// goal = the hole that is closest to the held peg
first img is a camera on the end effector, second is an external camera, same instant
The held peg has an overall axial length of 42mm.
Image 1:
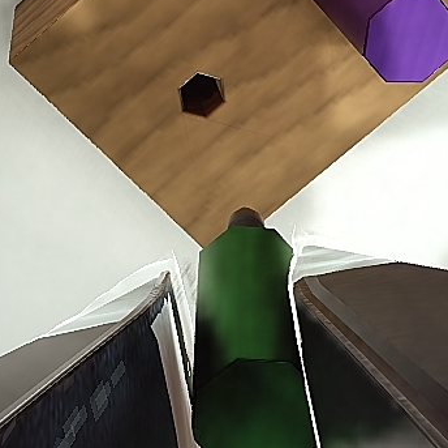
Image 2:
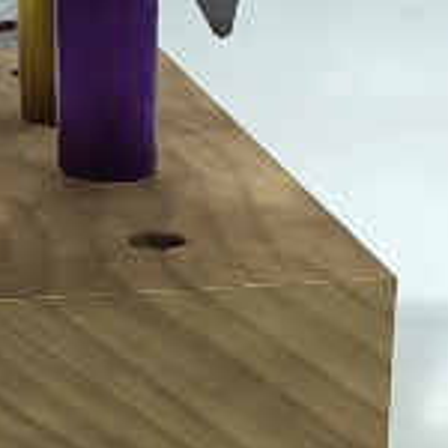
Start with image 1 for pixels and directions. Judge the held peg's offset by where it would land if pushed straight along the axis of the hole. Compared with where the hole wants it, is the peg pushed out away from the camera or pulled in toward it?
Pushed out

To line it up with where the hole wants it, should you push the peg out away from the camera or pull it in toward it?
Pull in

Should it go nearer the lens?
Yes

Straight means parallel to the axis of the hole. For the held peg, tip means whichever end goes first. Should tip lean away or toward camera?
toward

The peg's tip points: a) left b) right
b

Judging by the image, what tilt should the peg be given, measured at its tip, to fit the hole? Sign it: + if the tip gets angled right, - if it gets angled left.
-6°

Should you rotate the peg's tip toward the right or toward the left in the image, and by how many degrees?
Toward the left, 6°
